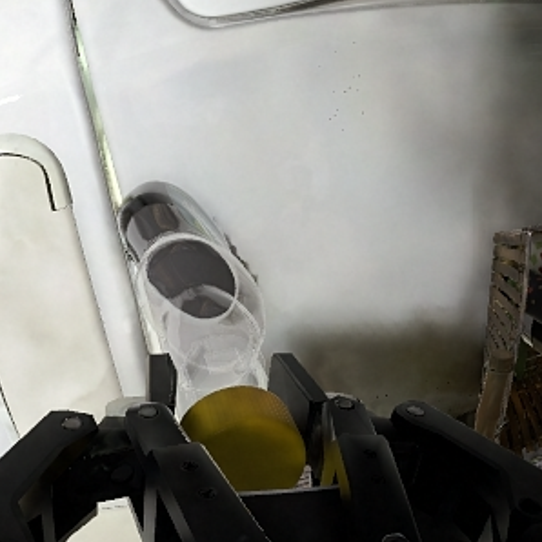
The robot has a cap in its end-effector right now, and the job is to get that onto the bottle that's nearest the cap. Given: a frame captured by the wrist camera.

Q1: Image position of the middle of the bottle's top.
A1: (232,401)
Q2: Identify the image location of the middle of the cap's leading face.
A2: (234,436)
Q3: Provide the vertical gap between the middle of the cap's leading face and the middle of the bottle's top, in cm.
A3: 3.0
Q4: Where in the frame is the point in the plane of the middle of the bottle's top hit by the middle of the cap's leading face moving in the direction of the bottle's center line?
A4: (217,384)
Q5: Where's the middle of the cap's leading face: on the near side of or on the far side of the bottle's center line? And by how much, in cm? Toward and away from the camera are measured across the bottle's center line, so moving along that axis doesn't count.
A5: 0.9 cm to the near side
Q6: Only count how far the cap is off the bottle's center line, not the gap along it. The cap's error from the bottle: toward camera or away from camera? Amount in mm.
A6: Toward camera, 9 mm.
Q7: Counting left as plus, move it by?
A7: -3 mm
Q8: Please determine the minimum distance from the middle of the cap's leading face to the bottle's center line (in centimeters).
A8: 0.9
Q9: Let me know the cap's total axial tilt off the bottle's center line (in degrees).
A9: 2
